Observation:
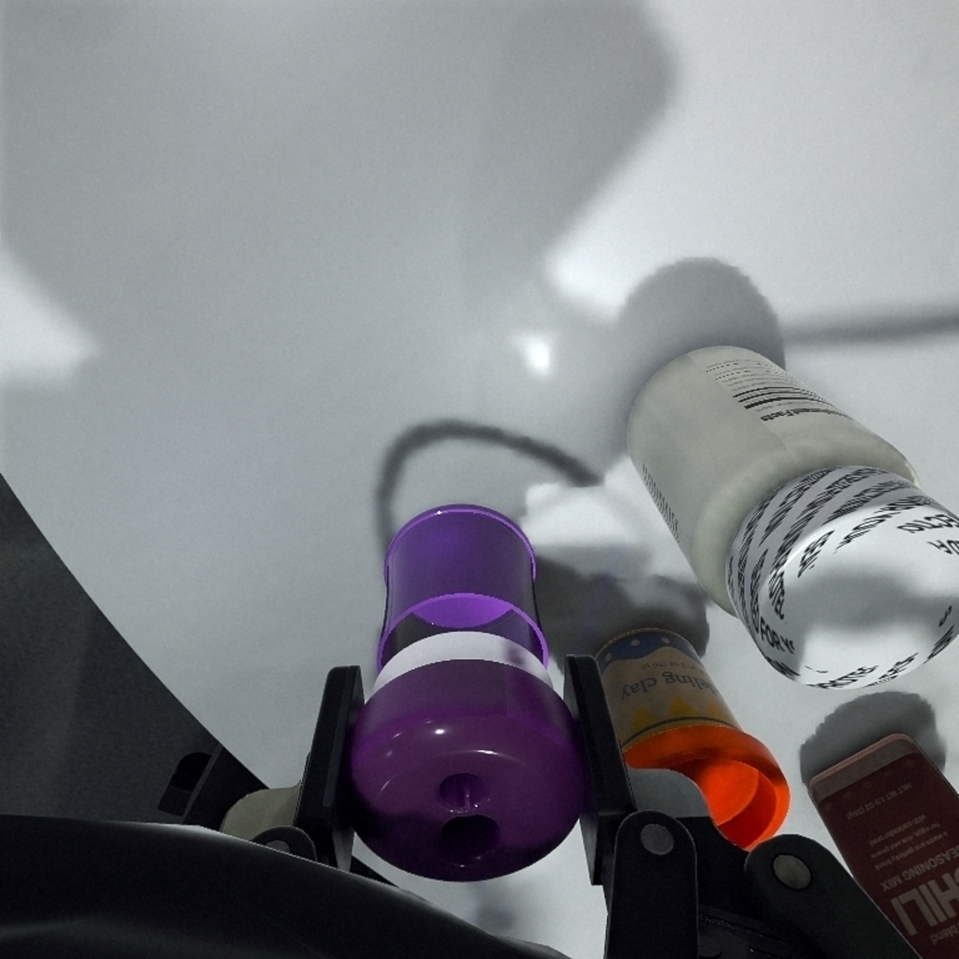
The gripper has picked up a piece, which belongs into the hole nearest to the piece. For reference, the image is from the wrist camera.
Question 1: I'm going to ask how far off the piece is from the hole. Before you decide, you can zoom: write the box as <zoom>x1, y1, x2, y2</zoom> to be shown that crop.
<zoom>230, 510, 650, 930</zoom>
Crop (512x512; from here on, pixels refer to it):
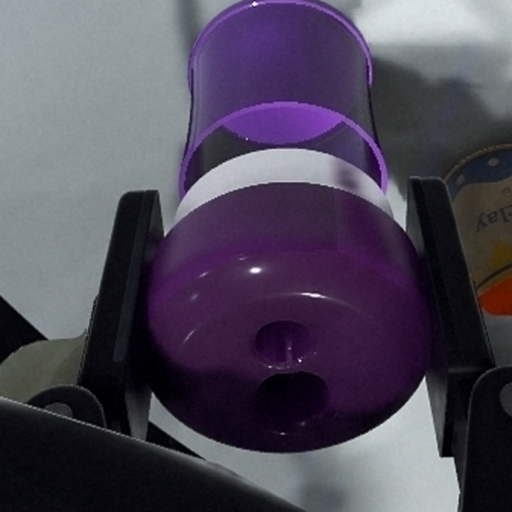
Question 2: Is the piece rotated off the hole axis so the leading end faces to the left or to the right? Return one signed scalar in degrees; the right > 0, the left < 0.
0
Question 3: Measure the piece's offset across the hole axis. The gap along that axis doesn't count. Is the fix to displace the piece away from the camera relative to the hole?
Yes
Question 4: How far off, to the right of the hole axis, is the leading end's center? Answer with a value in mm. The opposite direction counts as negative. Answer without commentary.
-0.1
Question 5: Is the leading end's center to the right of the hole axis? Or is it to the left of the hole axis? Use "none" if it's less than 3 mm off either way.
none
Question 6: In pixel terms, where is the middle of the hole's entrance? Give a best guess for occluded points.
(283, 187)
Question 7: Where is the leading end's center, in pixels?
(284, 238)
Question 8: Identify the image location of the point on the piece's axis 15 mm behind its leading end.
(286, 305)
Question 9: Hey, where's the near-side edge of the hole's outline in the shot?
(281, 106)
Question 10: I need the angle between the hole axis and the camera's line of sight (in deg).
42°
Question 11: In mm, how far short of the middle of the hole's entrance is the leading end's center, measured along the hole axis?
23.1 mm
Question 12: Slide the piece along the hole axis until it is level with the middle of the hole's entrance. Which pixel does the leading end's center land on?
(282, 153)
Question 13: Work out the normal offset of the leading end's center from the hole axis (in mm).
8.9 mm
